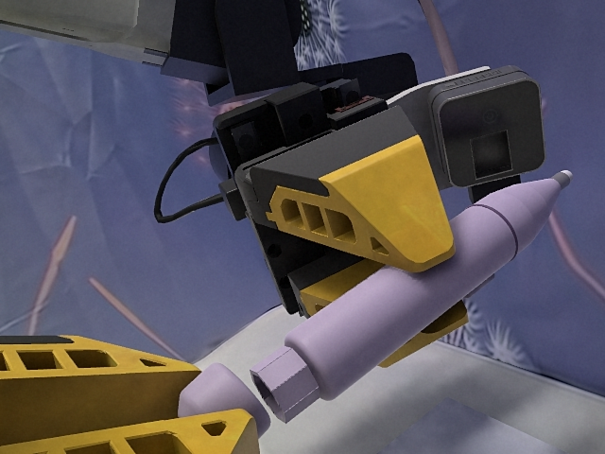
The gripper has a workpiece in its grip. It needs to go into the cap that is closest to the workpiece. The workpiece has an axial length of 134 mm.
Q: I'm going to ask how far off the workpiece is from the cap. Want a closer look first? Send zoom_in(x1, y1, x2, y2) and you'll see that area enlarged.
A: zoom_in(170, 184, 440, 454)
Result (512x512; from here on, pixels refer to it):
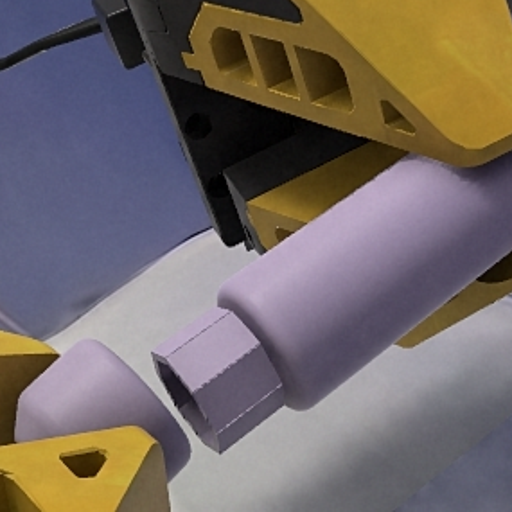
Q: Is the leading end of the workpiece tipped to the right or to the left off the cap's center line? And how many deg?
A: 9° left
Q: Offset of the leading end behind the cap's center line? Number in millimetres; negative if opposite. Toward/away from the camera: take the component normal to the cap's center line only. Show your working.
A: Leading end at (184, 402), cap at (140, 393)
Gap along the axis ≈ 4.3 mm
Pushed straight in, it lands at (162, 425)
Its miss has a component of 5.0 px away from the viewer
Scale that way ≈ 1.04 px/mm
Offset = 5.0 / 1.04 = 4.8 mm
So: 4.8
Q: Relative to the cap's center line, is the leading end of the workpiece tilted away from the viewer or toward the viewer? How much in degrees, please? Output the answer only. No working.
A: 1° toward
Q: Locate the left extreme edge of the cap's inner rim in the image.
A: (93, 342)
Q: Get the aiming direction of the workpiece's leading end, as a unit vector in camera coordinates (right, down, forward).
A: [-0.79, 0.47, -0.39]
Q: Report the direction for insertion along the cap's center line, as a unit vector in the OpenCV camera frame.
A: [-0.69, 0.60, -0.41]
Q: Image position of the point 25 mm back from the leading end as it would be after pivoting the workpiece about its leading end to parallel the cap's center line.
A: (305, 279)
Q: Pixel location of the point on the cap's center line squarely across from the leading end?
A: (163, 370)
